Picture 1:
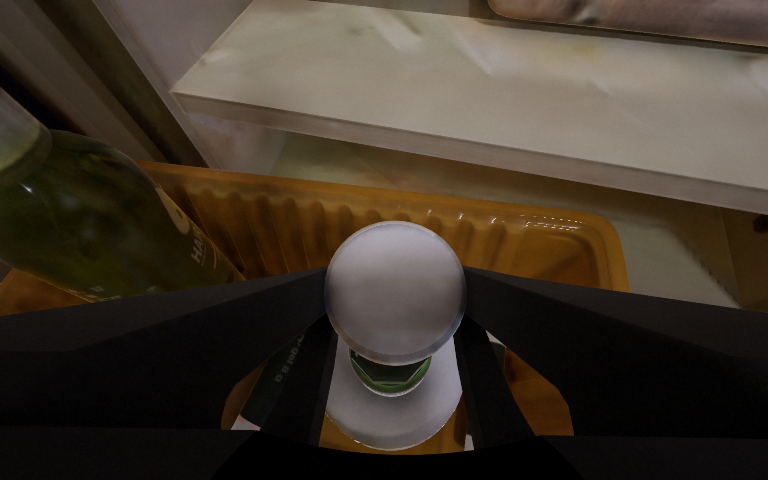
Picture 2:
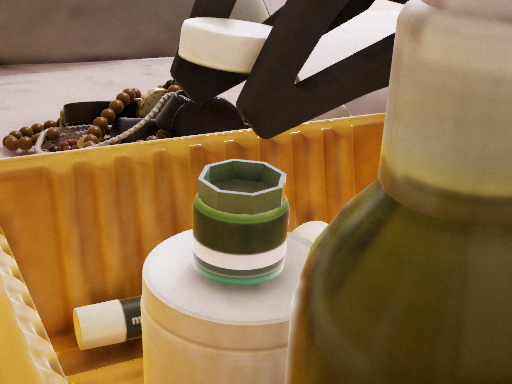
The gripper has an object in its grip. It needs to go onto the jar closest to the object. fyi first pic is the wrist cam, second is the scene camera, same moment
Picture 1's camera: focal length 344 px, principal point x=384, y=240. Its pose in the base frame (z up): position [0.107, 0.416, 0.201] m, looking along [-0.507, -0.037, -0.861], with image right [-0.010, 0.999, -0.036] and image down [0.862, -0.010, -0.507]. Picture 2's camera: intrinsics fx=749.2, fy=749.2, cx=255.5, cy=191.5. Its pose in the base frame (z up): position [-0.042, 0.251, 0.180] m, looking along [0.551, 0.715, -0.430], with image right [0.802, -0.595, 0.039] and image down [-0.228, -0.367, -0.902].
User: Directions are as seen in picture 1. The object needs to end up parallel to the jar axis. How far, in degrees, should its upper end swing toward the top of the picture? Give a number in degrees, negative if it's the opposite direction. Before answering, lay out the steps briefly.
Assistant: Lower end at x=394, y=295
10 mm back along its center line: x=394, y=283
If it were straight, that would be at x=394, y=277
The difference has a component of 5.2 px toward the bottom of the picture
At about 4.29 px/mm, that's 5.2 / 4.29 = 1.2 mm
Its upper end leans asin(1.2 / 10) = 7° that way, so its lower end points toward the top of the picture
Answer: +7
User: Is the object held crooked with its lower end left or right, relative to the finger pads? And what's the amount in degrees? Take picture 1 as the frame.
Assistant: 0°
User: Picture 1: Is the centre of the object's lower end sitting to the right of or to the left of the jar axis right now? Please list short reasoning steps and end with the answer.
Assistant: Lower end at x=394, y=295, jar at x=389, y=340
Gap along the axis ≈ 34.2 mm
Pushed straight on, it lands at x=395, y=333
Its miss has a component of 5.9 px right
Scale that way ≈ 3.08 px/mm
Offset = 5.9 / 3.08 = 1.9 mm
Answer: right
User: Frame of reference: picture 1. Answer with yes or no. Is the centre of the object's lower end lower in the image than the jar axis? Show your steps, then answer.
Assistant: Lower end at x=394, y=295, jar at x=389, y=340
Gap along the axis ≈ 34.2 mm
Pushed straight on, it lands at x=395, y=333
Its miss has a component of 7.1 px toward the top of the picture
Scale that way ≈ 3.09 px/mm
Offset = 7.1 / 3.09 = 2.3 mm
Answer: no
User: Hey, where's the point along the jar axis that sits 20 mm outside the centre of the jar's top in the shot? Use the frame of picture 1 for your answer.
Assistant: x=388, y=322
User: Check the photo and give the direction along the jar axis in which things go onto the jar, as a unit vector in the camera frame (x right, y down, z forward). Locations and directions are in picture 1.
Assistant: [0.04, 0.51, 0.86]
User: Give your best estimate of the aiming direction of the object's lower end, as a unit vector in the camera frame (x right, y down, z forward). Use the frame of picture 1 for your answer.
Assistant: [0.03, 0.40, 0.92]
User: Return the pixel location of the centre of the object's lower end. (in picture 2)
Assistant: x=236, y=62
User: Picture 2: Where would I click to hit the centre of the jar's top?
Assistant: x=243, y=175
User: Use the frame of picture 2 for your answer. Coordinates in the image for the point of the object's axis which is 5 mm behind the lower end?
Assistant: x=238, y=44
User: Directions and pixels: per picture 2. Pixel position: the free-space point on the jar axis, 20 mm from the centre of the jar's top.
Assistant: x=245, y=111
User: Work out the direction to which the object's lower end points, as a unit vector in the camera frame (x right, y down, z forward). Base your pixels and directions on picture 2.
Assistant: [-0.13, 0.93, 0.36]
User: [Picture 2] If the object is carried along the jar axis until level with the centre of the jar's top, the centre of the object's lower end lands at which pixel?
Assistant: x=232, y=175
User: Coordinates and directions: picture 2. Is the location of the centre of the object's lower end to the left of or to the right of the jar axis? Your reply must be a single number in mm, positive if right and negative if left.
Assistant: -3.0
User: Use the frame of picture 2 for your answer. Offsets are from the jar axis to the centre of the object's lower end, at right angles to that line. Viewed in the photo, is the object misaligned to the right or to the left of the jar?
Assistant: Left
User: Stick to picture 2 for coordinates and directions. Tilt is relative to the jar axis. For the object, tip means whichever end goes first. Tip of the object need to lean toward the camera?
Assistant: No
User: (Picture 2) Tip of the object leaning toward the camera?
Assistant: Yes
